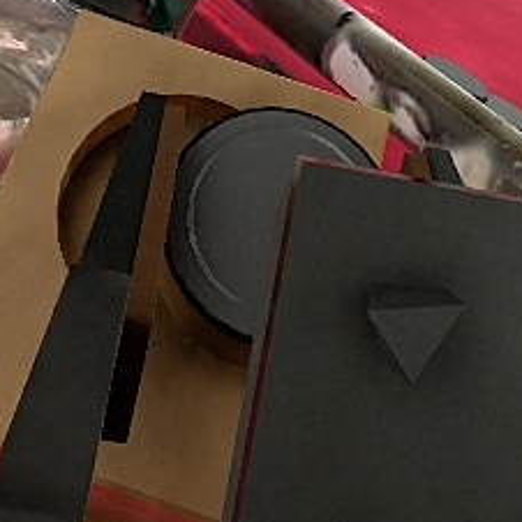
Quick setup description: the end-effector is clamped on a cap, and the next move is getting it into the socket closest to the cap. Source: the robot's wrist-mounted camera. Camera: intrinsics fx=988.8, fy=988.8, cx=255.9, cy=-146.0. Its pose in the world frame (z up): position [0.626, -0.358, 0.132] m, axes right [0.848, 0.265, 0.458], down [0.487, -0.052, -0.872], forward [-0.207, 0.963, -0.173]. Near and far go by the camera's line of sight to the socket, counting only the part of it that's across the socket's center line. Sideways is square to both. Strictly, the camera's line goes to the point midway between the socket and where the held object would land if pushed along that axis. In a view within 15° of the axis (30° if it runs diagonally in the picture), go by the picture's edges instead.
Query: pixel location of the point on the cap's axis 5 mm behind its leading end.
(271, 239)
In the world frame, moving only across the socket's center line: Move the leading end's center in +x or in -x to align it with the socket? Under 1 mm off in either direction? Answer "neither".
-x
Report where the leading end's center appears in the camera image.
(265, 250)
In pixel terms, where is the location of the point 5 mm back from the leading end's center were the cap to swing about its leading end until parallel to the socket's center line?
(271, 240)
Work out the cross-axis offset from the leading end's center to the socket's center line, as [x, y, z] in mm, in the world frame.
[-14.2, -1.0, -0.9]
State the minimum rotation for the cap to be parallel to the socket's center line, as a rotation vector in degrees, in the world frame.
[1, 1, 0]
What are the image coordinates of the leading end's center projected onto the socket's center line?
(183, 206)
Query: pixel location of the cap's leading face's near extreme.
(220, 362)
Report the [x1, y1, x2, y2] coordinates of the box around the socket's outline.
[56, 93, 302, 343]
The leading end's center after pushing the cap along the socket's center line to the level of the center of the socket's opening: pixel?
(263, 253)
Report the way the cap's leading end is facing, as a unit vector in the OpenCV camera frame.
[-0.16, 0.64, 0.75]
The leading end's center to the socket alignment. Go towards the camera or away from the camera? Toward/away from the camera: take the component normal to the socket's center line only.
away
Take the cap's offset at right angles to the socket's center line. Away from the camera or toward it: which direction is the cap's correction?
Away from the camera.
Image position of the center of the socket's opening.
(182, 209)
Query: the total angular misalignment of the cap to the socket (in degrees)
1°
